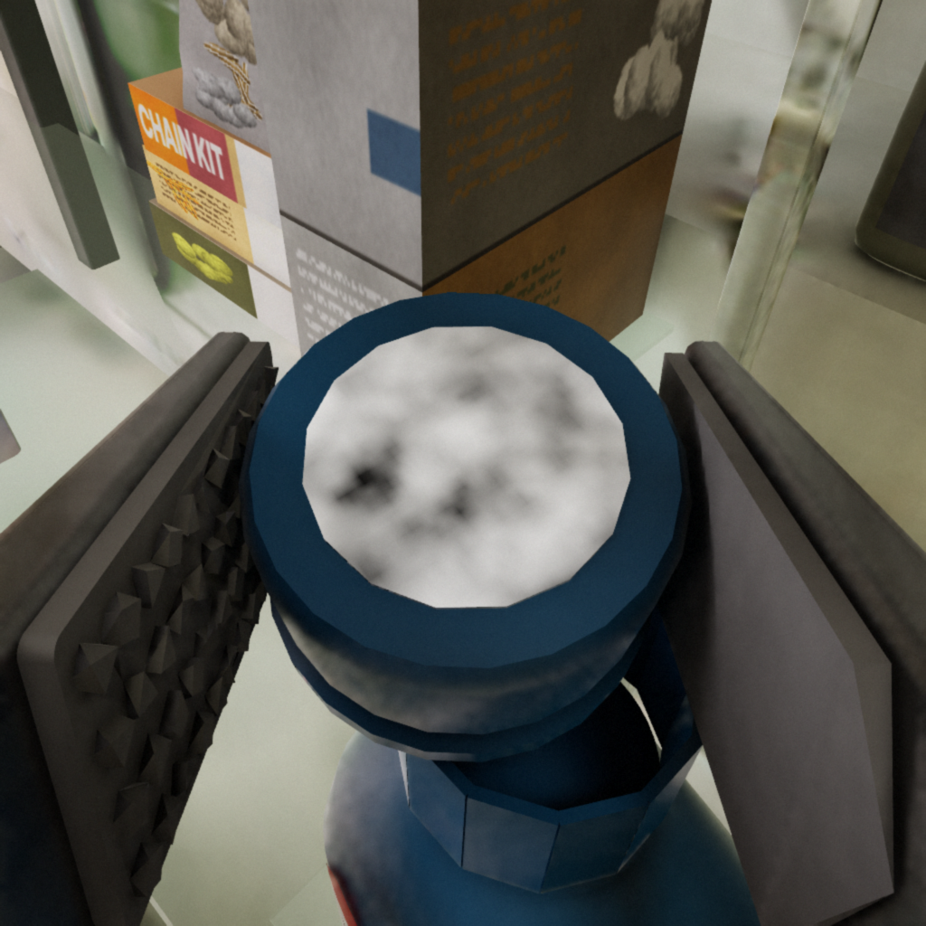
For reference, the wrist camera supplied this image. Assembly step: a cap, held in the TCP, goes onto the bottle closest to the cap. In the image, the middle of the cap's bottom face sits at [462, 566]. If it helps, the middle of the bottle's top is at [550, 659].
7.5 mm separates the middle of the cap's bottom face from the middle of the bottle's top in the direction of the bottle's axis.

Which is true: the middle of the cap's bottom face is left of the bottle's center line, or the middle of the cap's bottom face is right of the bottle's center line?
left
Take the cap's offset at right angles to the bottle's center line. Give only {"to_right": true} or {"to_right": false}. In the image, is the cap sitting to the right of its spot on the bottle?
{"to_right": false}
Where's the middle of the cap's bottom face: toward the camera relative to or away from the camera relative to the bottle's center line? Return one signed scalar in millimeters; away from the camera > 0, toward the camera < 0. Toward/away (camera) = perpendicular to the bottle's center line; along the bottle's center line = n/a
5.9
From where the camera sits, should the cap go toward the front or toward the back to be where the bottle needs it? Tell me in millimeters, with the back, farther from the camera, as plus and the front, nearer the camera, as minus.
-5.9 mm
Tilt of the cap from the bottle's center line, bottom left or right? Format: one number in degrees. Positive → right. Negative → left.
-1
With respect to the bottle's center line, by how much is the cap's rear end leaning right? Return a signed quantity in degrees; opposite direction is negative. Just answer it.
1
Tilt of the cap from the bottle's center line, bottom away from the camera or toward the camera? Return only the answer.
away
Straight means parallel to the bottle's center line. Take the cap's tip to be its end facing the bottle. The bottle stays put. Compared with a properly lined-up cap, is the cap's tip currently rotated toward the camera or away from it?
The tip is rotated 15° away from the camera.
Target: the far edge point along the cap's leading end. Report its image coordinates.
[485, 412]
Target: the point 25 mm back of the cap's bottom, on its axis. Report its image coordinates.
[466, 453]
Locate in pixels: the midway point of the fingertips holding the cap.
[465, 446]
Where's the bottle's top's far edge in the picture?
[558, 537]
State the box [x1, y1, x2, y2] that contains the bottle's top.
[392, 536, 711, 820]
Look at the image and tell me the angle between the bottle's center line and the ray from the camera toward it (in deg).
31°
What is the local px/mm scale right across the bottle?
8.9
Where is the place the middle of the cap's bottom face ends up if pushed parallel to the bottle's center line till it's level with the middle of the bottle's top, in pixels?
[460, 604]
